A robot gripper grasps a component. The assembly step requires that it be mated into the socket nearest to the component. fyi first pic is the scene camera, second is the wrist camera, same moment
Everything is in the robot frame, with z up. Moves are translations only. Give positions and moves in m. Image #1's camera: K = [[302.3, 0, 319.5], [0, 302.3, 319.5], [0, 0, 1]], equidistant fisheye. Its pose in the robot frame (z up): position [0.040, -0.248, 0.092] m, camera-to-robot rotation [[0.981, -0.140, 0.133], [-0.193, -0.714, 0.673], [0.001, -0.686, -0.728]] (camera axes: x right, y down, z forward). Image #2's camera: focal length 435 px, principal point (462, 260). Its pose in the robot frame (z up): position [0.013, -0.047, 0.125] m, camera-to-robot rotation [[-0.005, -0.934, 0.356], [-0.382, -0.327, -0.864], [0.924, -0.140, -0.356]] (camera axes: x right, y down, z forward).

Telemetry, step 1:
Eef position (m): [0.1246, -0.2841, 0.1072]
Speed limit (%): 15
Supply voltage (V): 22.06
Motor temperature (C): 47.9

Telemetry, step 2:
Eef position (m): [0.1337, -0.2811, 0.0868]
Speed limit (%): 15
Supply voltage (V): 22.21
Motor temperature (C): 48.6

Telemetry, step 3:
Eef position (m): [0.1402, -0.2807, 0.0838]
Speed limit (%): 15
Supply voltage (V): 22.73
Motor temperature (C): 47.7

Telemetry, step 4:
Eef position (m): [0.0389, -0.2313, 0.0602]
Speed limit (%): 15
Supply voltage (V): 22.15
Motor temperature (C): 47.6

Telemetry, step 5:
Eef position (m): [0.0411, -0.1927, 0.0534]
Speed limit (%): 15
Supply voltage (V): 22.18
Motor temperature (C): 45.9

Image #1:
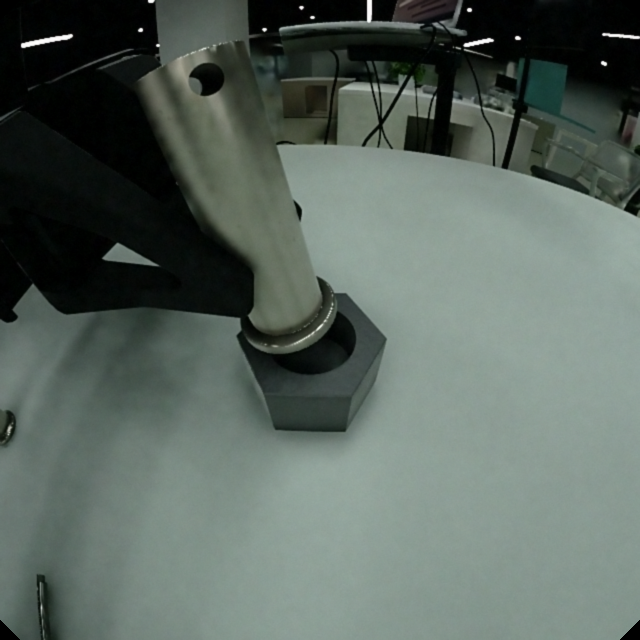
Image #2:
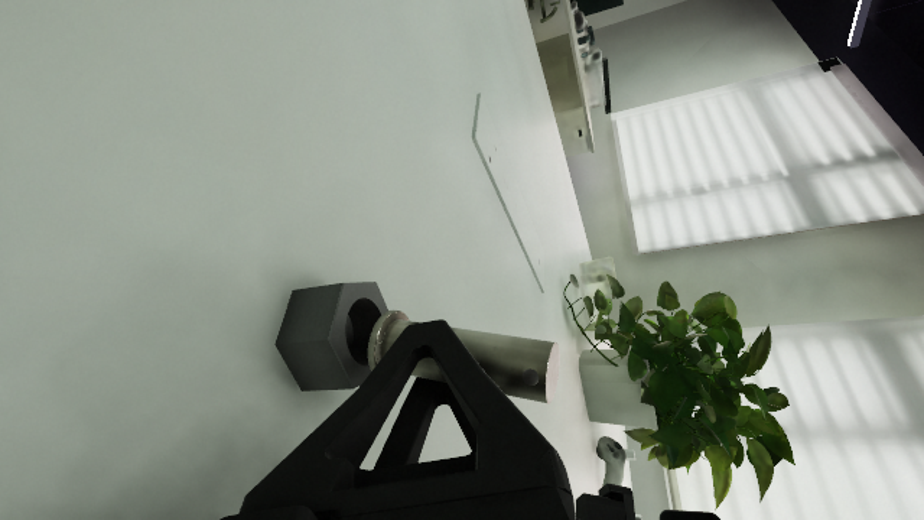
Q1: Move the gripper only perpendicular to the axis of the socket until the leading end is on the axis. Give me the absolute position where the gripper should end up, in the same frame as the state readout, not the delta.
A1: [0.0467, -0.1928, 0.0534]

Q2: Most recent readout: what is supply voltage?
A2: 22.18 V
